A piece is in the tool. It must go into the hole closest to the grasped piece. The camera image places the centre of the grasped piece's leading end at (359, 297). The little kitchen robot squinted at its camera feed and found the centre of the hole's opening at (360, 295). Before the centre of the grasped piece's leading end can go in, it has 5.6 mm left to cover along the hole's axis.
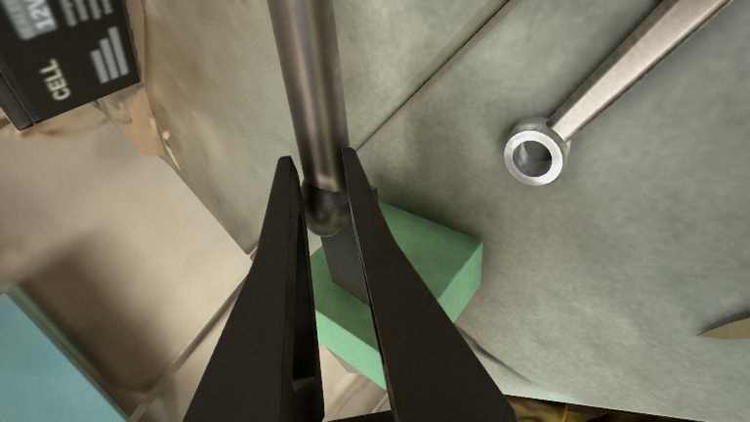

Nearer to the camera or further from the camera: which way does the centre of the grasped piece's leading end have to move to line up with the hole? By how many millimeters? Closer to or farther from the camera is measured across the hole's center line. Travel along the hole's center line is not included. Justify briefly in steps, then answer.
Leading end at (359, 297), hole at (360, 295)
Gap along the axis ≈ 5.6 mm
Pushed straight in, it lands at (361, 305)
Its miss has a component of 10.8 px nearer to the camera
Scale that way ≈ 1.83 px/mm
Offset = 10.8 / 1.83 = 5.9 mm
Answer: Further, 5.9 mm
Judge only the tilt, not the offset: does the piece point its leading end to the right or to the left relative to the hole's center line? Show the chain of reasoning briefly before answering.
Leading end at (359, 297)
50 mm back along its center line: (342, 204)
If it were straight, that would be at (335, 206)
The difference has a component of 8.2 px to the right
At about 2.94 px/mm, that's 8.2 / 2.94 = 2.8 mm
Its back end leans asin(2.8 / 50) = 3° that way, so its leading end points to the left
Answer: Left
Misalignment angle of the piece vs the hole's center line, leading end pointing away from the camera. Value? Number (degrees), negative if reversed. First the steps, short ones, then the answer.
If it were straight, the piece would be seen about 39° from end-on
It's seen about 40° from end-on
Its back end leans 40 - 39 = 1° further from the camera, so its leading end points nearer to the camera
Answer: -1
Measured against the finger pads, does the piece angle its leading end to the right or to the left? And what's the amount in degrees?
Right, 1°
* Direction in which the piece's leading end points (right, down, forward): [0.09, 0.78, 0.62]
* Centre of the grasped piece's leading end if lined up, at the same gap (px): (358, 287)
